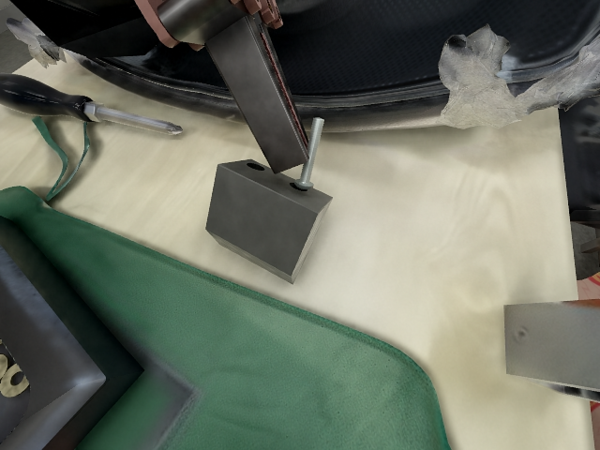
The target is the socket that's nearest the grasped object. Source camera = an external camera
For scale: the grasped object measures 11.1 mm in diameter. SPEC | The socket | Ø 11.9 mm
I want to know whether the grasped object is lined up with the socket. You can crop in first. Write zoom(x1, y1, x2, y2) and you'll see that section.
zoom(250, 120, 370, 240)
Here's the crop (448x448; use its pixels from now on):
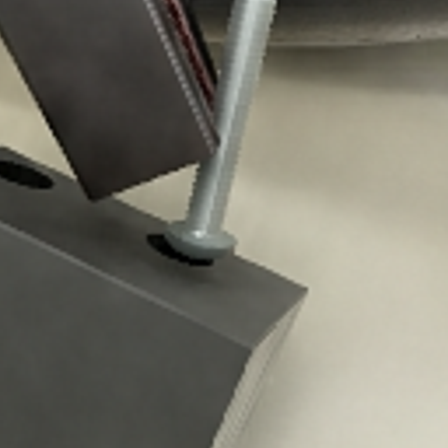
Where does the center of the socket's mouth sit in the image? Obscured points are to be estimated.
(180, 249)
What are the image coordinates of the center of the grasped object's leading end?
(196, 254)
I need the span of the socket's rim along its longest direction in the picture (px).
72 px
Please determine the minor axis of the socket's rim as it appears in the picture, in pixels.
22 px
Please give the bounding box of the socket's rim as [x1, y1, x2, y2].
[145, 233, 213, 266]
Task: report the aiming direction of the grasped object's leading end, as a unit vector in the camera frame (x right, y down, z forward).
[-0.21, 0.86, 0.46]
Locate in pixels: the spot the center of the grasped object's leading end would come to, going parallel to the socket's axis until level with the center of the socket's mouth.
(190, 271)
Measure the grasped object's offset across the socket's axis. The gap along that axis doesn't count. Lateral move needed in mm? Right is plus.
-3 mm
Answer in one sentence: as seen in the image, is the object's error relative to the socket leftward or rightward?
Its error is rightward.
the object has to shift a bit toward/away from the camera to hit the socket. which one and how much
away, 9 mm
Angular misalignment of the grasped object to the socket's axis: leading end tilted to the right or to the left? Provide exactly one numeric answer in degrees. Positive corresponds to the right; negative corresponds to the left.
7
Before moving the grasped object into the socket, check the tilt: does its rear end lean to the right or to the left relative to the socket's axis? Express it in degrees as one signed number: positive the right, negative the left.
-7
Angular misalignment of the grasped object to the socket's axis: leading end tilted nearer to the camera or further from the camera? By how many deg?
Further, 1 deg
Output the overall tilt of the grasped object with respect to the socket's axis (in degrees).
7 deg
